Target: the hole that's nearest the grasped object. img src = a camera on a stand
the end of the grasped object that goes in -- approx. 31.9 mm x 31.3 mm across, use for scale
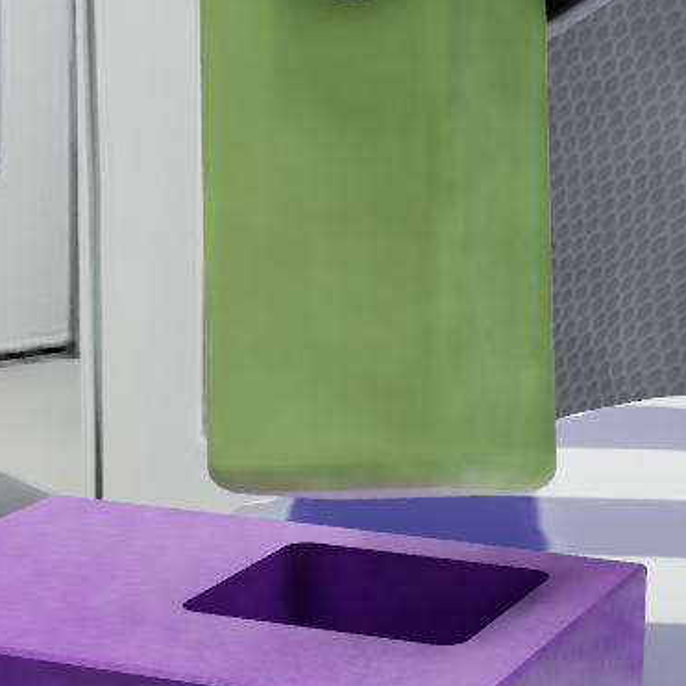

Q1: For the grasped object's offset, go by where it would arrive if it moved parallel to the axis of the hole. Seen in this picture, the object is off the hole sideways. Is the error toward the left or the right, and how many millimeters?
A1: Toward the right, 1.6 mm

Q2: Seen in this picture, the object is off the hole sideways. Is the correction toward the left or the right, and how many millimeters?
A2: Toward the left, 1.6 mm

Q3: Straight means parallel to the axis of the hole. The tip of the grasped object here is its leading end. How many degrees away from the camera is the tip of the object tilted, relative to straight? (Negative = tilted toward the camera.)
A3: -15°

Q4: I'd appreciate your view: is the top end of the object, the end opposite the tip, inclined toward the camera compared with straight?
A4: No

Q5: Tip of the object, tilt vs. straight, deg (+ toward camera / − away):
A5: 15°

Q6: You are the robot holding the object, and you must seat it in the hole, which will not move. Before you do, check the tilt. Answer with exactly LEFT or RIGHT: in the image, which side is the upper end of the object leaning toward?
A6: LEFT

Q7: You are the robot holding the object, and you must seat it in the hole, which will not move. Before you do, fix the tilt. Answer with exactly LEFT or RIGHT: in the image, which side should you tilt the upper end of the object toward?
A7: RIGHT

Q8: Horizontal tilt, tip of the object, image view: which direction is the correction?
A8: Left
